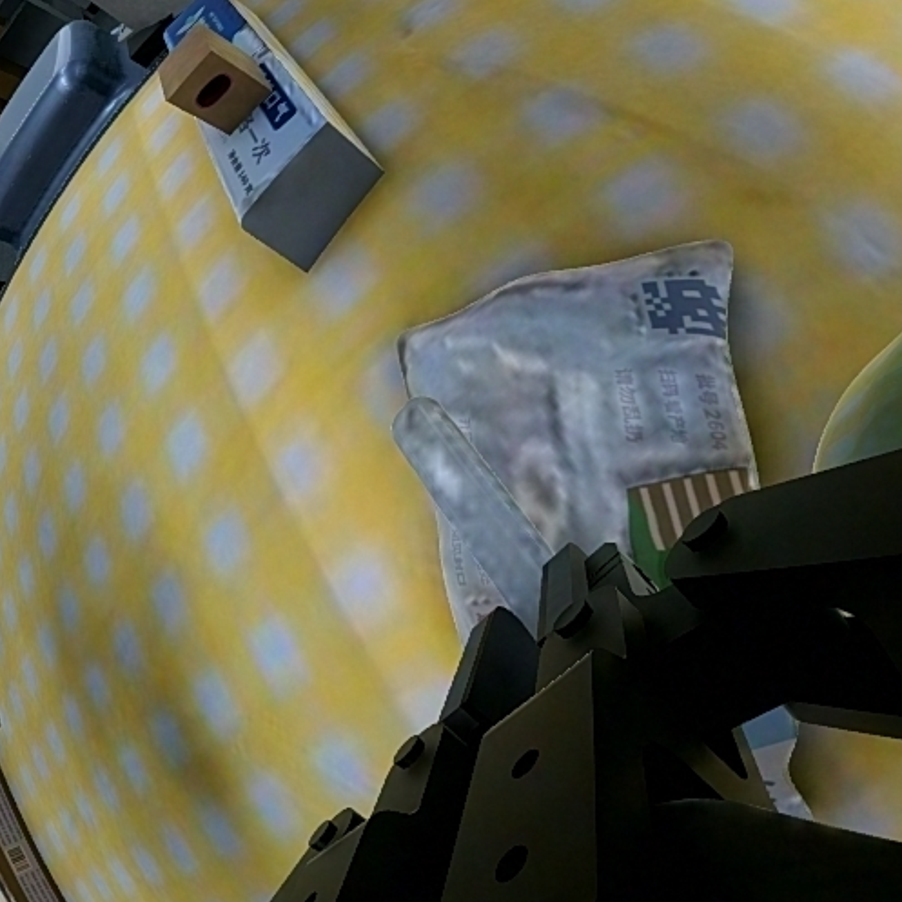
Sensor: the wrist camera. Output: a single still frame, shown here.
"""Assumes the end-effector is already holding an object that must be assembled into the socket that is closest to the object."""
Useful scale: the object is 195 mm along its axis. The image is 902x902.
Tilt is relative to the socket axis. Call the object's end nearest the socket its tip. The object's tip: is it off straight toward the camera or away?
Away, by 12°.
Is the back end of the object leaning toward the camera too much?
Yes
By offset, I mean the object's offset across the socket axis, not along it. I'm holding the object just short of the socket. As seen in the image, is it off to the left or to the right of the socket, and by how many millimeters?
To the right, 10.7 mm
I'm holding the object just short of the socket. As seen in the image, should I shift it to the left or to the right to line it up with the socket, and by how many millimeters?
To the left, 10.7 mm
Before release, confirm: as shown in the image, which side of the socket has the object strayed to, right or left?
Right
